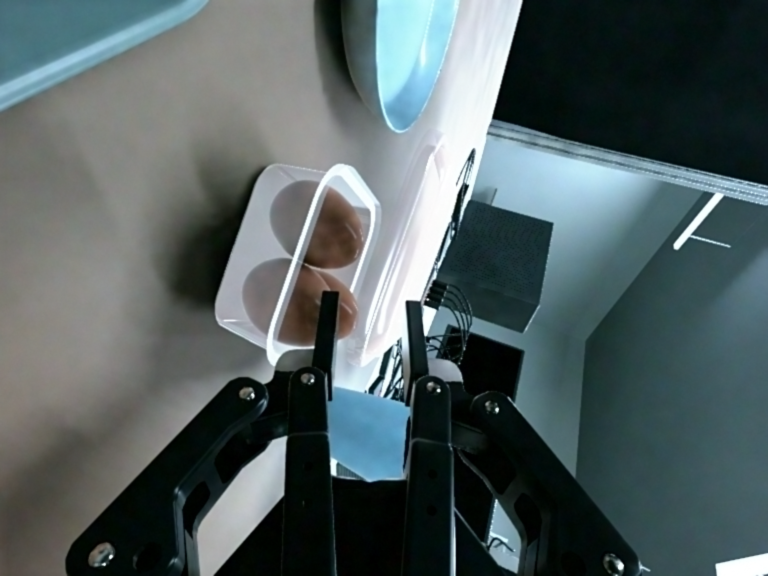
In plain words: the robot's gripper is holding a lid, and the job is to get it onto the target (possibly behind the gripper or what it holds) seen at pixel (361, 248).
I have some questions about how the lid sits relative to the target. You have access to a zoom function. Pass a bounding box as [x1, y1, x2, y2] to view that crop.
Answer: [140, 50, 520, 430]
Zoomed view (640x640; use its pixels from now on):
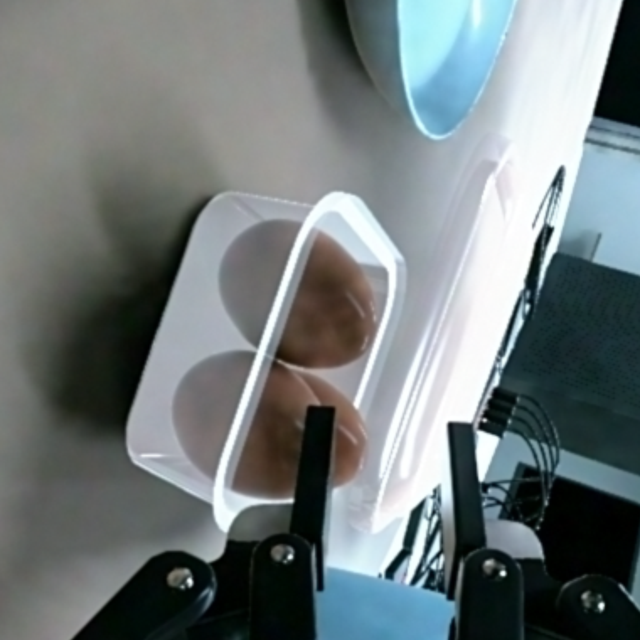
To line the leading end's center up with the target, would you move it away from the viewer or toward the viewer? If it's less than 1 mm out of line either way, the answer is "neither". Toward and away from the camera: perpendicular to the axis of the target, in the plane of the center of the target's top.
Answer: Away
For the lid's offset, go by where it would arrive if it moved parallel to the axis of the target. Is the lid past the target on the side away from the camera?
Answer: No
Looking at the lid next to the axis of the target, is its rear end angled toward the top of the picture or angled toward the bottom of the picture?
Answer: Down
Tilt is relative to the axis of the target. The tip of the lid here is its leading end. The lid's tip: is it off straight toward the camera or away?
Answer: Toward, by 1.6°.
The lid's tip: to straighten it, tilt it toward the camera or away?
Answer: Away, by 1.6°.
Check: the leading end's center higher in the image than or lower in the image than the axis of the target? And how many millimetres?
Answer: Higher, 3.4 mm
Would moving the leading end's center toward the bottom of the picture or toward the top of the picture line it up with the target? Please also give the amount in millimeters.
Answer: Down, 3.4 mm
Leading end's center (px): (442, 343)
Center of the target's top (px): (372, 333)
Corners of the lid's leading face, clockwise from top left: (487, 97), (511, 218), (416, 479), (328, 547)
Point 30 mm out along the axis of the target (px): (467, 364)
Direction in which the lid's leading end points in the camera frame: [-0.92, -0.35, 0.17]
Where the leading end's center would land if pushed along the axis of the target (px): (373, 321)
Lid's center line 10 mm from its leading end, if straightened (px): (474, 354)
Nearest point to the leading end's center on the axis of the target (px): (440, 355)
